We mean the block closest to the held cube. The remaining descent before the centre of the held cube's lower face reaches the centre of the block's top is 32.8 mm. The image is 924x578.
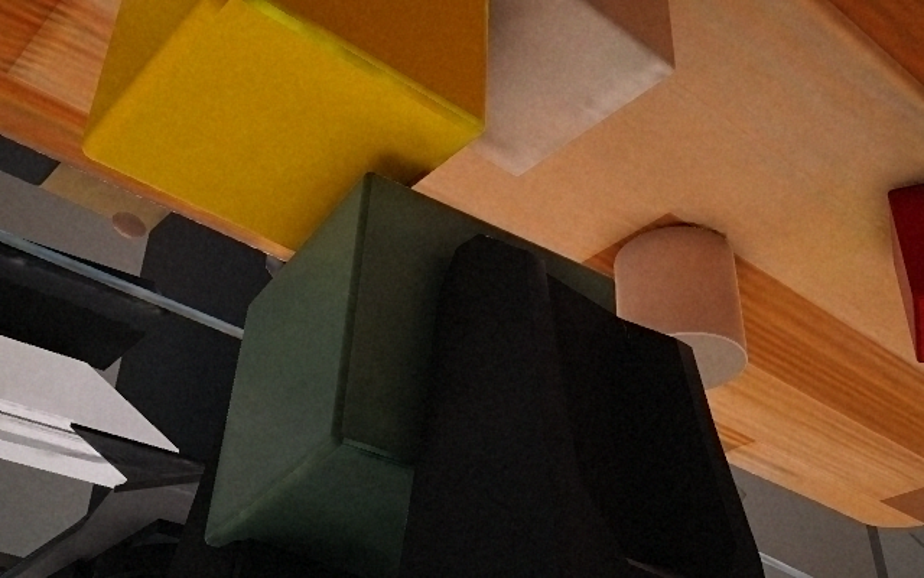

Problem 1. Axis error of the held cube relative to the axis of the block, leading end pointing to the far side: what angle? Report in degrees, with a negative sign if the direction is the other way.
1.8
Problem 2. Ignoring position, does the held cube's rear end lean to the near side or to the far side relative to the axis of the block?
Near side
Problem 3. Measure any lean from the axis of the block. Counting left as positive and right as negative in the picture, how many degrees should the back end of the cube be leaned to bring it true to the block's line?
-1.6°
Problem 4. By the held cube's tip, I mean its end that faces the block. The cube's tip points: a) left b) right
b
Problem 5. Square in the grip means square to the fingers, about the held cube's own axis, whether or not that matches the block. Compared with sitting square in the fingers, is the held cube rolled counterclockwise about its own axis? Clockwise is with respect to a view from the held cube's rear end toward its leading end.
Yes
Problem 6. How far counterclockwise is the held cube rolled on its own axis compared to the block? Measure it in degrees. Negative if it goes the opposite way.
8.6
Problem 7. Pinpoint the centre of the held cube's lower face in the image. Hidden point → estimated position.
[426, 290]
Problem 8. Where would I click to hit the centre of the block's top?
[507, 74]
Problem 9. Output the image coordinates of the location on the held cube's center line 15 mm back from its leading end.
[416, 412]
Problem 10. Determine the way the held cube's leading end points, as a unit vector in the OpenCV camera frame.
[0.05, -0.82, 0.57]
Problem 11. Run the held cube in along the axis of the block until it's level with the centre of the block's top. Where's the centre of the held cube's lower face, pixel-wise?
[437, 70]
